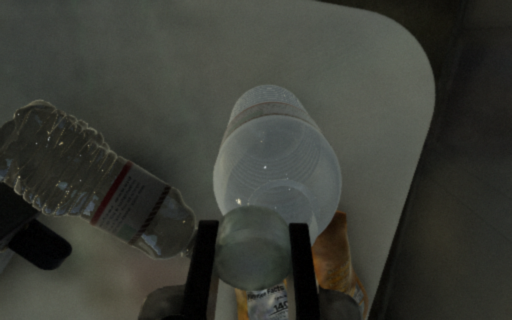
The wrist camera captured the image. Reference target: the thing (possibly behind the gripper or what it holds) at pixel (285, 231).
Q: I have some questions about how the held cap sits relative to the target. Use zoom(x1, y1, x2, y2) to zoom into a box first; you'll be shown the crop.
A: zoom(150, 100, 370, 320)
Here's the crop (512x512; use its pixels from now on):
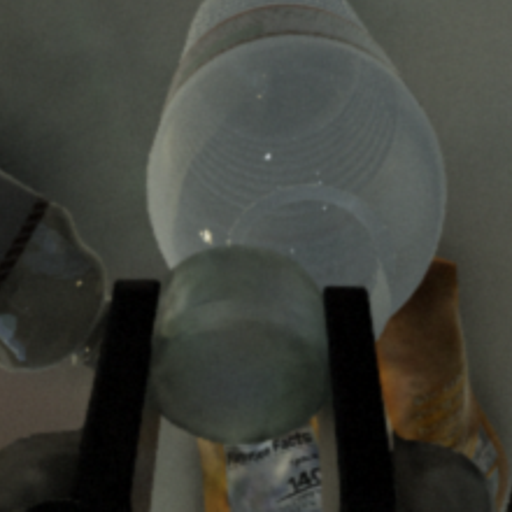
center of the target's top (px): (314, 305)
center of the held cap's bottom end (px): (238, 317)
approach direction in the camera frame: [0.00, -0.31, 0.95]
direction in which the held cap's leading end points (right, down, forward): [-0.01, -0.46, 0.89]
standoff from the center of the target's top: 3.7 mm
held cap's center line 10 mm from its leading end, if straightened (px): (237, 352)
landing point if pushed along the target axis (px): (238, 305)
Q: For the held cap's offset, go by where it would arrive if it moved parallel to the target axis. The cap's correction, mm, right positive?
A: 12.0 mm
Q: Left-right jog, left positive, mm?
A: -12.0 mm
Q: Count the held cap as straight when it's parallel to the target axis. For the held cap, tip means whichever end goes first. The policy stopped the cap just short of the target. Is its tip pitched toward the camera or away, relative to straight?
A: Its tip is pitched toward the camera.
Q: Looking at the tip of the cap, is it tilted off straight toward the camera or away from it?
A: Toward
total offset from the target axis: 12.1 mm
